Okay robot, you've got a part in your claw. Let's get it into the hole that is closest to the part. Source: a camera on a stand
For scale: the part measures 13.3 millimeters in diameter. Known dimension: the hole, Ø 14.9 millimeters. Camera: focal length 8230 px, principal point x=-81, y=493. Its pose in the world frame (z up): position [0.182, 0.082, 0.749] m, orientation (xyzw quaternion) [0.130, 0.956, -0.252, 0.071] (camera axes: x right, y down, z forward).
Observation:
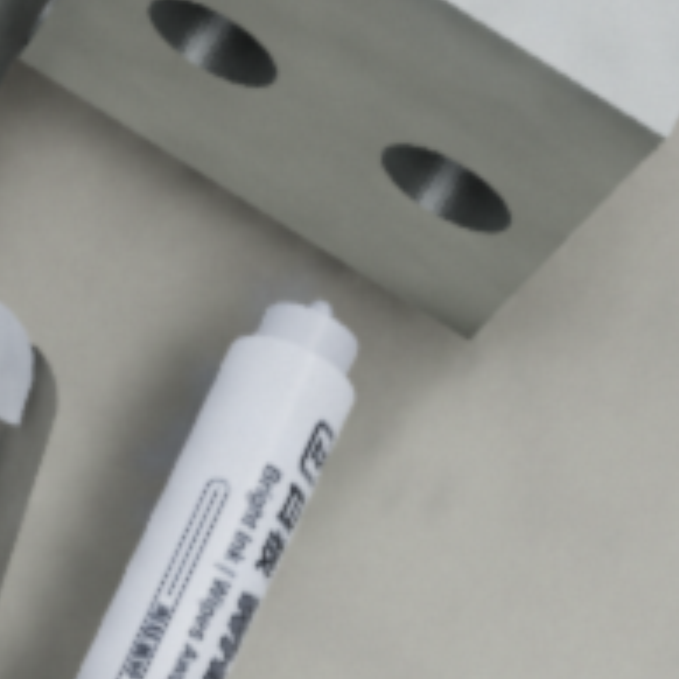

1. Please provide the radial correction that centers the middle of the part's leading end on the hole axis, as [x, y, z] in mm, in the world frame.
[-1.4, 1.3, -7.6]
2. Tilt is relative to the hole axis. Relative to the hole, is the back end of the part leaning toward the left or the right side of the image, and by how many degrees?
Toward the right side, 5 degrees
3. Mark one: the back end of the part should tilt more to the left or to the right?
left
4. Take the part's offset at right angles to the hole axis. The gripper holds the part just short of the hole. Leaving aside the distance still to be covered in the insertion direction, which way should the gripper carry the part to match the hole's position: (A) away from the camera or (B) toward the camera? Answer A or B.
A
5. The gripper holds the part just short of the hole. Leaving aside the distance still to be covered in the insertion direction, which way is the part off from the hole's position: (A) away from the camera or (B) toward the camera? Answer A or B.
B
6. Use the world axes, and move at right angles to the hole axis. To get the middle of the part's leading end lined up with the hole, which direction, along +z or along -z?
-z
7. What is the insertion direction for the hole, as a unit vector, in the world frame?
[-0.68, -0.74, 0.00]
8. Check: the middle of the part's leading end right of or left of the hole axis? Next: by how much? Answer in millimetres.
4.6 mm left
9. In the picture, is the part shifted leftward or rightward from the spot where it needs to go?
It's shifted leftward.
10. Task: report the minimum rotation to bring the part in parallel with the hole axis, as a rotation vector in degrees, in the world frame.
[0, 0, -6]
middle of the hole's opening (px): x=446, y=188
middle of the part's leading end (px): x=325, y=302
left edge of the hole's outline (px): x=382, y=151
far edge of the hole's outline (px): x=431, y=212
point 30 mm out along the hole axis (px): x=304, y=428
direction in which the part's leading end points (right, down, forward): [0.40, -0.84, 0.36]
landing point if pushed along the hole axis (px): x=418, y=144
